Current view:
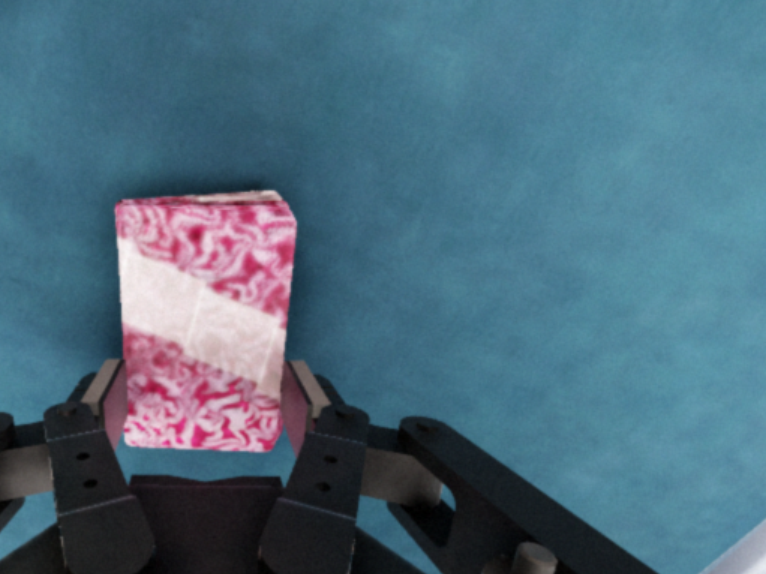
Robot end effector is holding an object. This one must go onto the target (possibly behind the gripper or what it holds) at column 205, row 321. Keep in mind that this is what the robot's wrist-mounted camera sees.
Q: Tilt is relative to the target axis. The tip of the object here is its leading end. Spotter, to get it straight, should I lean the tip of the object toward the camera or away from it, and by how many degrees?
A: Toward the camera, 7°
